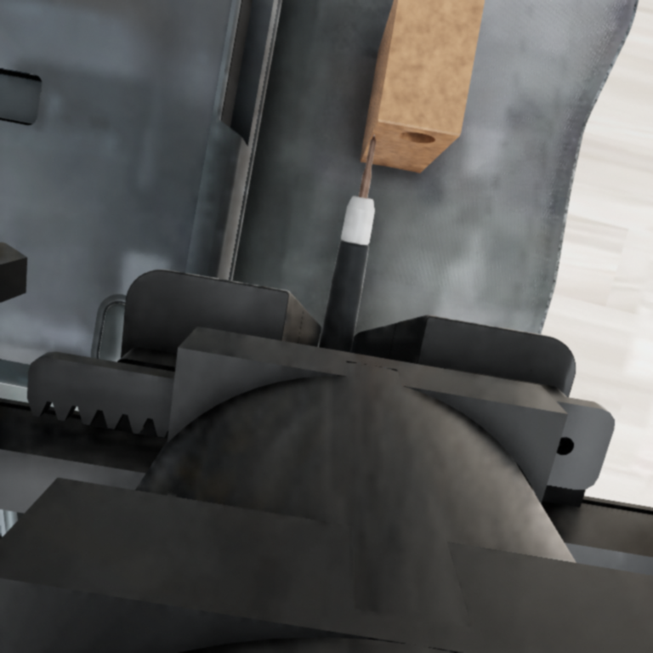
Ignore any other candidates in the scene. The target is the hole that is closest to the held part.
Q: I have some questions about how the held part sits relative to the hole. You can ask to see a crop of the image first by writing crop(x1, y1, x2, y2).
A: crop(280, 70, 480, 270)
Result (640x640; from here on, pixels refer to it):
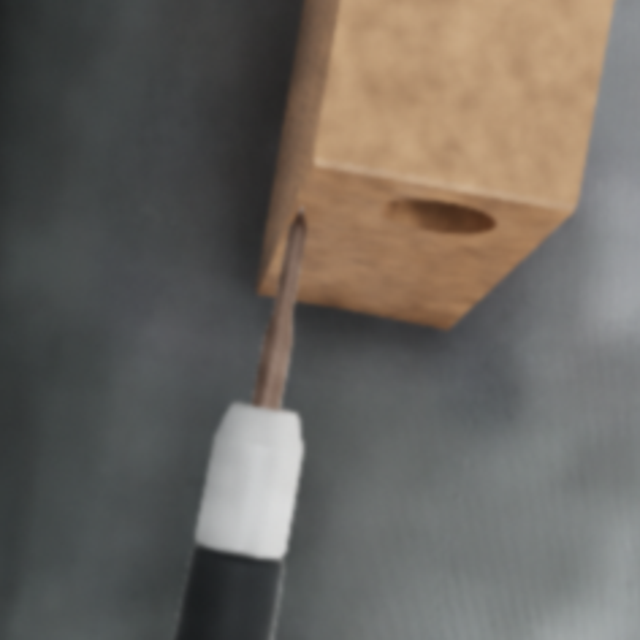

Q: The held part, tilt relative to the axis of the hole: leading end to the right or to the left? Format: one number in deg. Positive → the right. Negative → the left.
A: 1

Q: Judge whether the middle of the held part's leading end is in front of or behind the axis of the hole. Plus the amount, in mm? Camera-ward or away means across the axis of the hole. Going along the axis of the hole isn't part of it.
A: Behind, 2.1 mm

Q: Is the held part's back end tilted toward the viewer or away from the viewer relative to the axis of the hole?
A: Away

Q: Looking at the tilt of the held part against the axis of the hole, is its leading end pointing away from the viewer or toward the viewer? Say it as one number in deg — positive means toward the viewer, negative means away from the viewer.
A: 10
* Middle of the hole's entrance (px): [437, 216]
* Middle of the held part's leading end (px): [302, 205]
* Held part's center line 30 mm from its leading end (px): [238, 555]
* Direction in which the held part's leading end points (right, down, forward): [0.17, -0.95, -0.25]
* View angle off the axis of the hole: 75 degrees
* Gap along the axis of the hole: 0.1 mm
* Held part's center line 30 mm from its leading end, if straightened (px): [242, 557]
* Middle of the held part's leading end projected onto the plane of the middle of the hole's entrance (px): [302, 203]
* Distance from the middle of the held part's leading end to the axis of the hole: 11.5 mm
